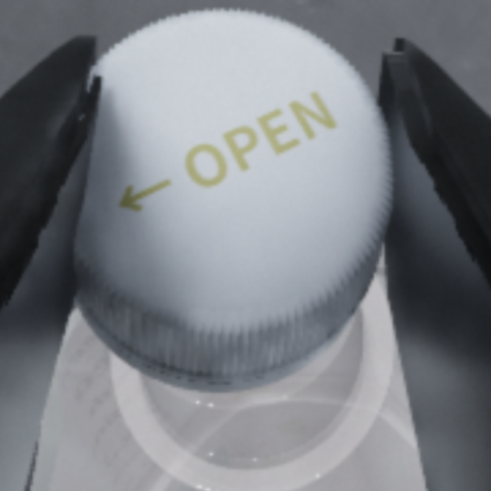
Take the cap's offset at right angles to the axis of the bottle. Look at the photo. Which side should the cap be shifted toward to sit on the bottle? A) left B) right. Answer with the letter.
B

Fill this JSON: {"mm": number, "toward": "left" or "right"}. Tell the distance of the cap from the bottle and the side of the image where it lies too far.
{"mm": 0.6, "toward": "left"}

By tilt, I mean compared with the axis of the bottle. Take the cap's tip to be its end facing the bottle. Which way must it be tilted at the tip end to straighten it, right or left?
right

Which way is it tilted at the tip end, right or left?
left

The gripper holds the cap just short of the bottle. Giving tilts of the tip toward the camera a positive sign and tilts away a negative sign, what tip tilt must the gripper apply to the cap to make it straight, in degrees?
+6°
